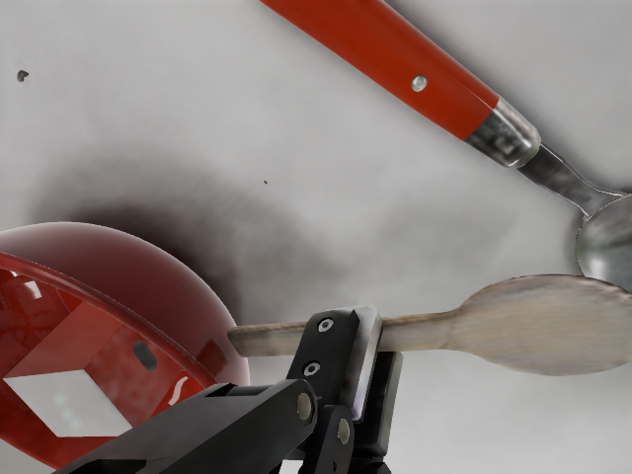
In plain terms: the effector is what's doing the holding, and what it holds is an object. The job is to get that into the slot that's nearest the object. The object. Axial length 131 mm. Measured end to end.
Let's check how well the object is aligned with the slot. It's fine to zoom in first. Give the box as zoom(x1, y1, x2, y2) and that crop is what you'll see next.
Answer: zoom(70, 214, 330, 474)
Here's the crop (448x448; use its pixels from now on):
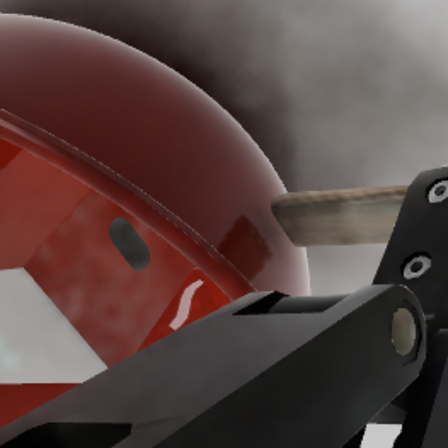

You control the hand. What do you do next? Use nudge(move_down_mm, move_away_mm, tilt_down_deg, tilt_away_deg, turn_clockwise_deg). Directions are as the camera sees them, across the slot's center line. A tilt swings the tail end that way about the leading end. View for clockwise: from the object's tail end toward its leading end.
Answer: nudge(0.9, -3.4, -3, 3, 0)

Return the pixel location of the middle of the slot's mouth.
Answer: (129, 244)

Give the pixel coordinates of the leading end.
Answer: (285, 220)

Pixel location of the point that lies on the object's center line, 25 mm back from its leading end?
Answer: (378, 216)

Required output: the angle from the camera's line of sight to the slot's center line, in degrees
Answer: 41°

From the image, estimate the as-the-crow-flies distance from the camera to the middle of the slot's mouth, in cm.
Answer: 22.3 cm

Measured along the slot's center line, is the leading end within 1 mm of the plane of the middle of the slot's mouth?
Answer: no

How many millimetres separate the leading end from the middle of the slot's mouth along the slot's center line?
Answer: 44 mm

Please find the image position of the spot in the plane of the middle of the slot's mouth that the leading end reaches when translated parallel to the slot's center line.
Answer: (141, 238)
